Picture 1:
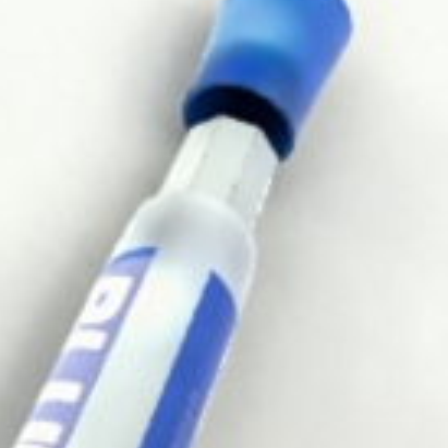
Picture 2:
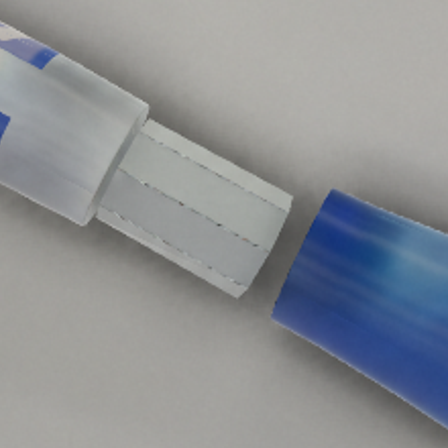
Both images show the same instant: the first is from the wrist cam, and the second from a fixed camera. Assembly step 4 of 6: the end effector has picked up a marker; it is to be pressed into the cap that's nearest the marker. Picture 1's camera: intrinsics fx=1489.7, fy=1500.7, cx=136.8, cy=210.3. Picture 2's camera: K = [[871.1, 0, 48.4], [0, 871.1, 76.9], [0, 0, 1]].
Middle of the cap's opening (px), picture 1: x=238, y=126
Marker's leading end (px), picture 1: x=230, y=158
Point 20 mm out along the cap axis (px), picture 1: x=189, y=234
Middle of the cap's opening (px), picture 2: x=302, y=253
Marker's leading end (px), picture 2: x=265, y=247
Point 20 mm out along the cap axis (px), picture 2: x=139, y=172
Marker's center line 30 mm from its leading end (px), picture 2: x=34, y=119
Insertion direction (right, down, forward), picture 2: [0.84, 0.40, -0.37]
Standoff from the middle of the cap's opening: 3.9 mm
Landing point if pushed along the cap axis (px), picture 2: x=297, y=263
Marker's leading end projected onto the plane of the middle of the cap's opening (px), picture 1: x=239, y=138
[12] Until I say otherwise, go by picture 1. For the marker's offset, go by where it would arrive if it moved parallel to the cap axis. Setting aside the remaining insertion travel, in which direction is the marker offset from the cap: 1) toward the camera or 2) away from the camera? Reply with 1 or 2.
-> 2
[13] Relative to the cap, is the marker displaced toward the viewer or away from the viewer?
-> Away from the viewer
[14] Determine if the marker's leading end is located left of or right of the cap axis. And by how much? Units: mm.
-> Right, 0.8 mm
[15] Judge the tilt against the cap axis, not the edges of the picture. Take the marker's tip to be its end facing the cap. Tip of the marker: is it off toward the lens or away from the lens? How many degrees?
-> Away from the lens, 11°
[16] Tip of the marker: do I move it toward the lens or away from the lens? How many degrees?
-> Toward the lens, 11°
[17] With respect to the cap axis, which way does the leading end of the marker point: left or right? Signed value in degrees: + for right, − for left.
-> 0
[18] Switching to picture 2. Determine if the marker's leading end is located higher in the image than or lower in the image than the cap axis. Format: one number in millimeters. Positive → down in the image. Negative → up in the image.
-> 1.2
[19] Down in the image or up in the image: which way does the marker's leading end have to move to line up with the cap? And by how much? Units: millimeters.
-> Up, 1.2 mm
